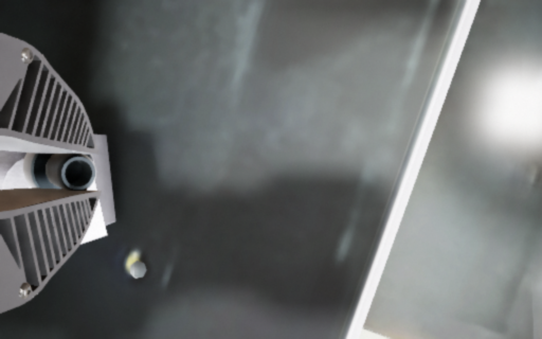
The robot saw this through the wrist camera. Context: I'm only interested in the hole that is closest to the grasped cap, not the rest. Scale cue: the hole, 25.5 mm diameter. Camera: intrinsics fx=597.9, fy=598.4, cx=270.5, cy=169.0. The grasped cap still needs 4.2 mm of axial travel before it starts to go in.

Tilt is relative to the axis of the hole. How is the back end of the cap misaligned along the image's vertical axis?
Tilted down

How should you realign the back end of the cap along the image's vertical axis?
Tilt it up

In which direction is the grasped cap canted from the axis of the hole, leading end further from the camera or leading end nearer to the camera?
further

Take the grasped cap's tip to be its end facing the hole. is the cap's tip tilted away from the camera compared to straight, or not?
yes

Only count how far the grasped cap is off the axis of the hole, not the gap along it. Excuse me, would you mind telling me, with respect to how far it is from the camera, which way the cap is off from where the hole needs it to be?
Too far from the camera

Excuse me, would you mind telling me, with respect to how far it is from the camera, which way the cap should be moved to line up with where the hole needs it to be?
Nearer the camera
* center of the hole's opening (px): (40, 191)
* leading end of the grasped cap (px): (54, 166)
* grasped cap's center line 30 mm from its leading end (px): (77, 173)
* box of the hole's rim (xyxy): [1, 154, 76, 228]
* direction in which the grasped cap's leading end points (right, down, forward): [-0.54, -0.07, 0.84]
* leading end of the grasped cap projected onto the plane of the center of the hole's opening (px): (49, 166)
